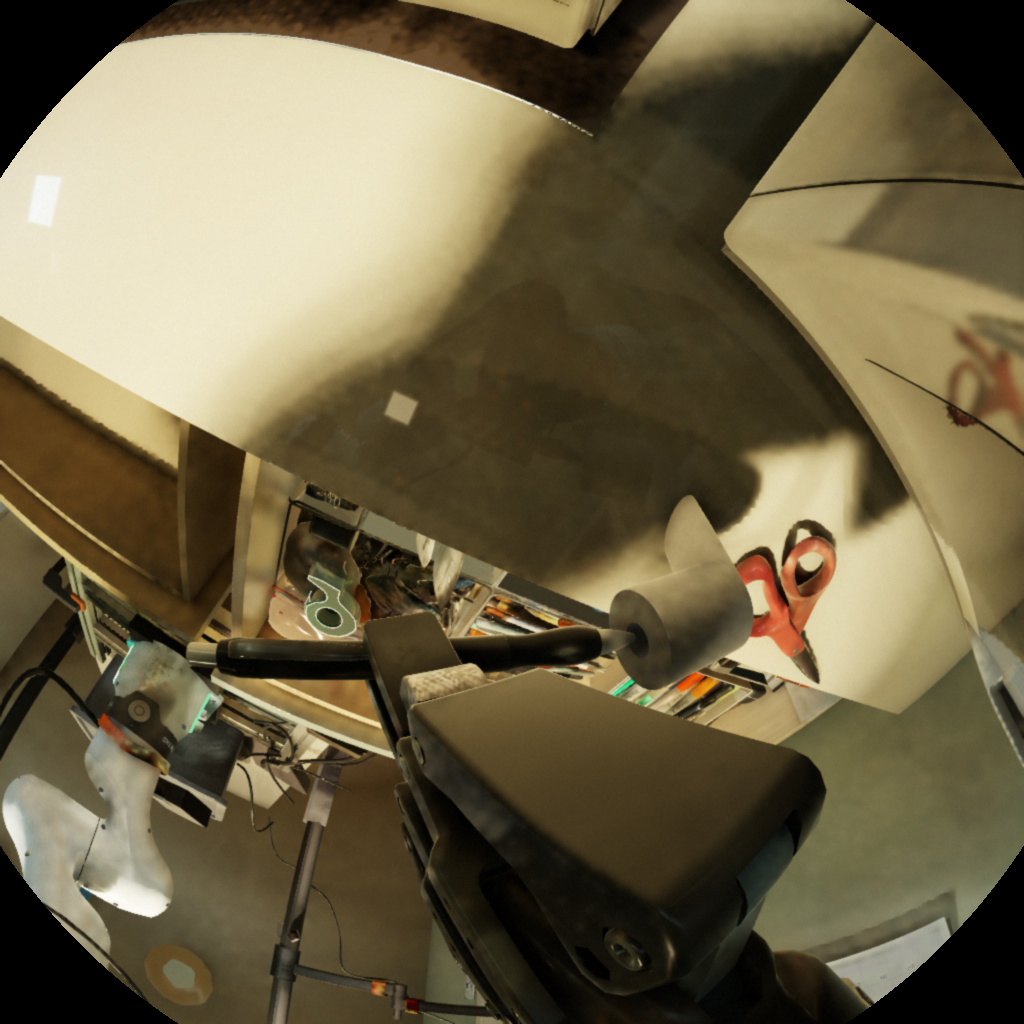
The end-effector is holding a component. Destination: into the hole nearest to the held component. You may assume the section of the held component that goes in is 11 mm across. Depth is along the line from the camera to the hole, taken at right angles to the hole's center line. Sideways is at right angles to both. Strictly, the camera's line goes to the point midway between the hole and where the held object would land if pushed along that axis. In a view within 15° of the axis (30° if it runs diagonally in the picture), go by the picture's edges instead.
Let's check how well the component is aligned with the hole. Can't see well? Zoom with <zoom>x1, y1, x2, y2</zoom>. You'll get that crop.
<zoom>510, 580, 670, 740</zoom>
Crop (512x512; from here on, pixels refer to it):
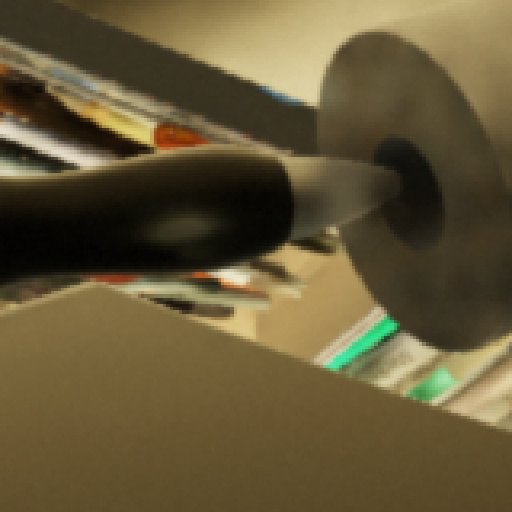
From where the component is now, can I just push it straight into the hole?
Not yet. Tilt the component's rear end 10 degrees down in the image and 5 degrees away from the camera, pivoting on its leading end. Shift the component 1.6 mm down in the image. Then guide it straight in.
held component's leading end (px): [397, 182]
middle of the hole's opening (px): [407, 194]
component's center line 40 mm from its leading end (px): [59, 225]
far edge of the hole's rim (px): [378, 205]
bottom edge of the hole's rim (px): [427, 252]
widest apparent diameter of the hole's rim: 121 px
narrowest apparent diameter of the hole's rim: 63 px
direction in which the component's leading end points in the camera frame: [0.94, 0.02, 0.33]
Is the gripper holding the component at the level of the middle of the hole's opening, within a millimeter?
yes
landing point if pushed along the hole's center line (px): [401, 181]
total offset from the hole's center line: 1.6 mm
